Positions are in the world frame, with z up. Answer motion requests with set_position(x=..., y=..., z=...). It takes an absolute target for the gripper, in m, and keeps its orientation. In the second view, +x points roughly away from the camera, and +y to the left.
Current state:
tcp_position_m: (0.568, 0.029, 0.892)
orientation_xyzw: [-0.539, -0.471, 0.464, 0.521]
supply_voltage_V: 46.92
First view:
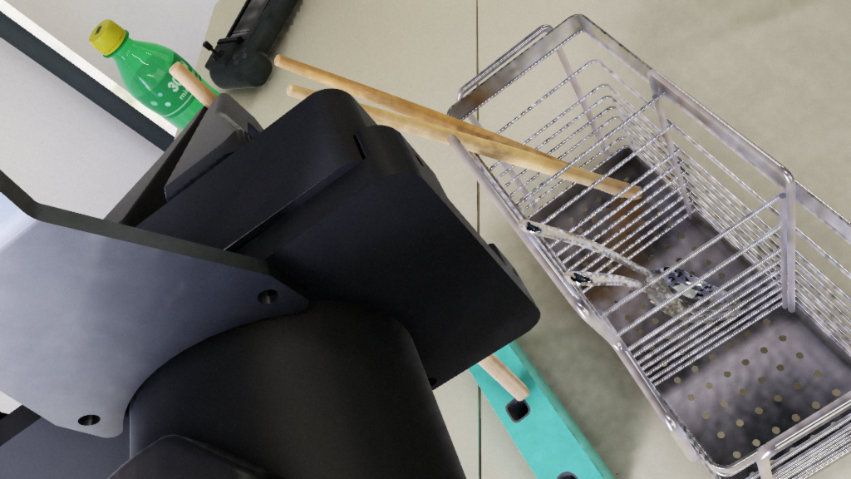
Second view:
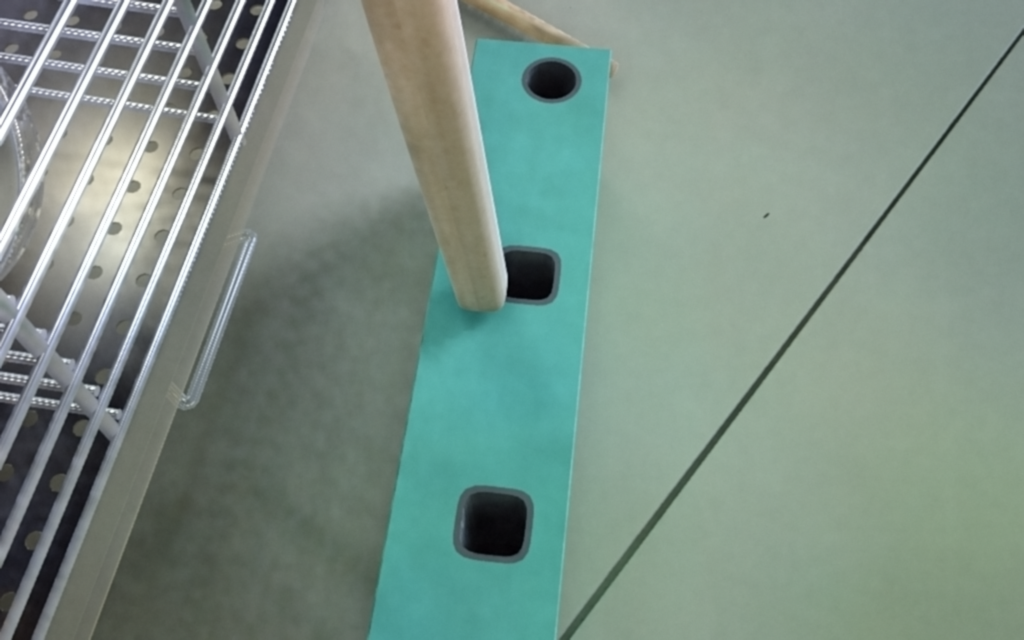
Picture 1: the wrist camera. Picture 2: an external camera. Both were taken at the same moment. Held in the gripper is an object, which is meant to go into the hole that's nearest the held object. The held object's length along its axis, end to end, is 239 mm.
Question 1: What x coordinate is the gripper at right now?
0.568 m

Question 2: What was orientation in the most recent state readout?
[-0.539, -0.471, 0.464, 0.521]

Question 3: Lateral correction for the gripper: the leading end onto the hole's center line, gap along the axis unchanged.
set_position(x=0.573, y=0.022, z=0.892)
